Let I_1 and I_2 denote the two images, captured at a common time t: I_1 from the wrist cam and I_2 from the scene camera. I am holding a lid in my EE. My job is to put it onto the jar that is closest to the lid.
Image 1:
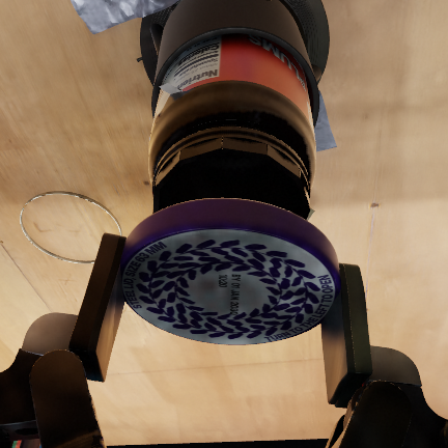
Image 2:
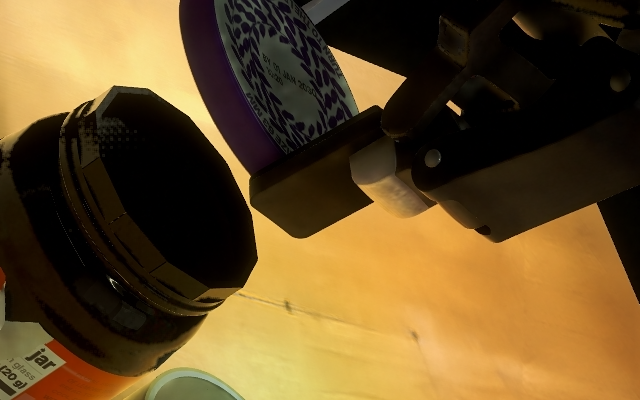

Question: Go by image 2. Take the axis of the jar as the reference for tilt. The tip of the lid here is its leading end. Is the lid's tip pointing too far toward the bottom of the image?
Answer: No

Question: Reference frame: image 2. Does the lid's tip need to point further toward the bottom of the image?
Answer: Yes

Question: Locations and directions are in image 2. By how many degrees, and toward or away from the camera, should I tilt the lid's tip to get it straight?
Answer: 3.1 degrees, away from the camera.

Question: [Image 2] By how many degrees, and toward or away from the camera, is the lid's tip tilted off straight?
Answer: 3.1 degrees, toward the camera.

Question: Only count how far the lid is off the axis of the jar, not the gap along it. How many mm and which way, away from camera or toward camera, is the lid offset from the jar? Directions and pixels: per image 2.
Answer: 7.4 mm toward the camera.

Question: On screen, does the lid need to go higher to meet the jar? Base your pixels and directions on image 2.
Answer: No

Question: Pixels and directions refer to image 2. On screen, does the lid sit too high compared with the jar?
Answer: Yes
